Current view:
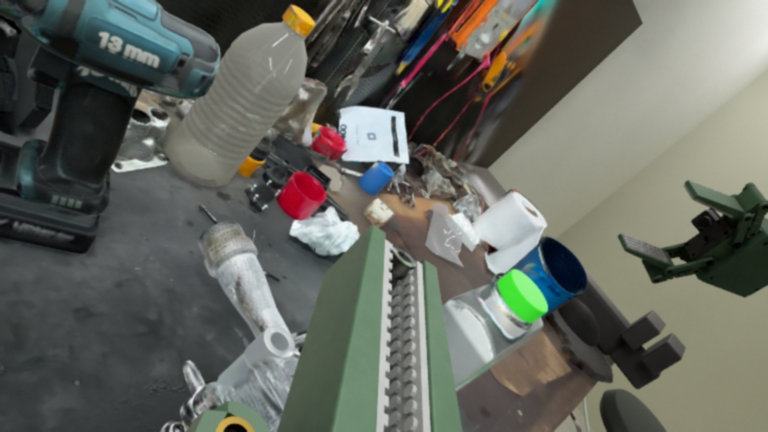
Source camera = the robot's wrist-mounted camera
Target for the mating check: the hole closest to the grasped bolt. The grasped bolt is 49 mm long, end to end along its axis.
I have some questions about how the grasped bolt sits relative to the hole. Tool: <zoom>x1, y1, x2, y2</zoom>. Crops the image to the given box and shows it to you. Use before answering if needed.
<zoom>260, 300, 360, 400</zoom>
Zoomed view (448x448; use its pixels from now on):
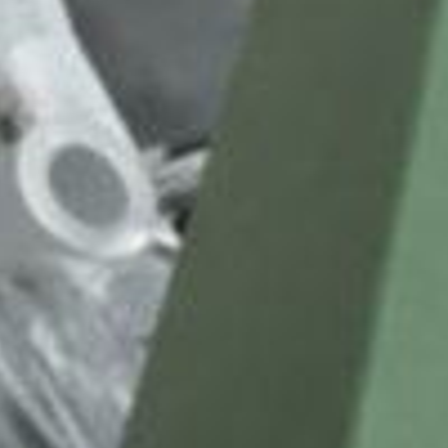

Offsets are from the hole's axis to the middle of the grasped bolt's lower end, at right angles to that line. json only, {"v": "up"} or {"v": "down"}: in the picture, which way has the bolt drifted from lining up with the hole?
{"v": "down"}

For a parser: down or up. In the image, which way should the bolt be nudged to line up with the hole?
up

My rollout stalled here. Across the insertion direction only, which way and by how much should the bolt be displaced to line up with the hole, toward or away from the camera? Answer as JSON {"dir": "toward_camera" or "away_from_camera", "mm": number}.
{"dir": "toward_camera", "mm": 2.7}

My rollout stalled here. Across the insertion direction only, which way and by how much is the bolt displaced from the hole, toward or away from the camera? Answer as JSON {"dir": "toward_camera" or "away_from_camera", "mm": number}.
{"dir": "away_from_camera", "mm": 2.7}

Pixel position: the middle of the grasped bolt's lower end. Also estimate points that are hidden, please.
(200, 241)

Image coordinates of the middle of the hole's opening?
(89, 184)

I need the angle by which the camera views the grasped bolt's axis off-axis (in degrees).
49.0

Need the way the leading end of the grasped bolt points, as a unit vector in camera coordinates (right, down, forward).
[-0.63, 0.66, 0.42]

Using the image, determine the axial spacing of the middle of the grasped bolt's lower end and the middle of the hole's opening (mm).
1.5

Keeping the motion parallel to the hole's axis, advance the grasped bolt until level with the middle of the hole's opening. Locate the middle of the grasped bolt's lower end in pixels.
(188, 253)

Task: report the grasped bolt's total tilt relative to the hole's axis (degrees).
1.2
